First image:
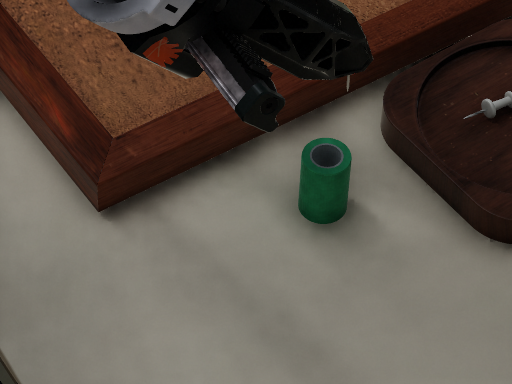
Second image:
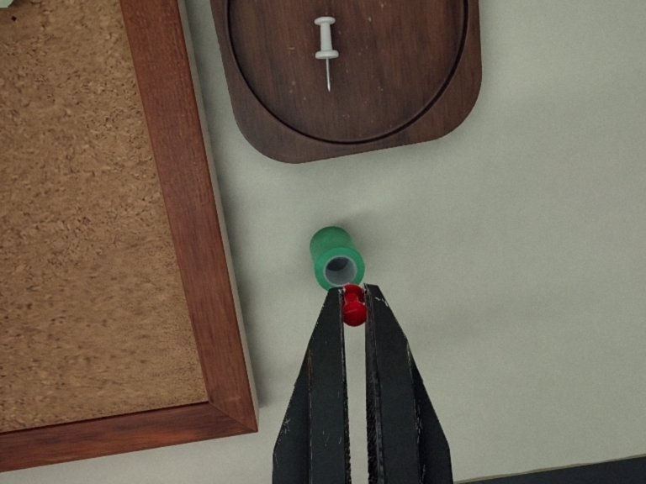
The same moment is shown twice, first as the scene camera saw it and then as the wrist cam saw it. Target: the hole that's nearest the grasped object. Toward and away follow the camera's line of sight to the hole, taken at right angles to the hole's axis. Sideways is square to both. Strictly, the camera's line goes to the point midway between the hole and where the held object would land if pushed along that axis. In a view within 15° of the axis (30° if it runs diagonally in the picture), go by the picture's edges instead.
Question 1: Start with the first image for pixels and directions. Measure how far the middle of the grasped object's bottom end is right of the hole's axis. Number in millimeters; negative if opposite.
5.5
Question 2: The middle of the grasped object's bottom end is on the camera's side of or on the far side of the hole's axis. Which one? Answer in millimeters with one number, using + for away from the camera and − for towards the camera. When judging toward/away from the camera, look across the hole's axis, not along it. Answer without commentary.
5.6
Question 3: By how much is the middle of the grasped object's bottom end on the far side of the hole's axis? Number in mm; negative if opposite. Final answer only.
5.6
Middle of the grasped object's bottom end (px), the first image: [347, 91]
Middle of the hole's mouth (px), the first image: [326, 155]
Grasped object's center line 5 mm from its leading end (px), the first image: [348, 81]
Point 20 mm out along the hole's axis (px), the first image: [329, 118]
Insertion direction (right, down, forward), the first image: [-0.03, 0.66, 0.75]
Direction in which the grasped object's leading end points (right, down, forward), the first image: [-0.02, 0.71, 0.70]
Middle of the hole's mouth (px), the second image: [340, 271]
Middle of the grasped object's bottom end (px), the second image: [347, 282]
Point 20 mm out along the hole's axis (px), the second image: [348, 292]
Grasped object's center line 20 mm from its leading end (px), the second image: [353, 309]
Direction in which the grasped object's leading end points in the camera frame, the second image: [-0.03, -0.28, 0.96]
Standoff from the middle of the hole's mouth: 29.2 mm
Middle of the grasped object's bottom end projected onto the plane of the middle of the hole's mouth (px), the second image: [335, 251]
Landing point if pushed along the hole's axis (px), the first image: [342, 146]
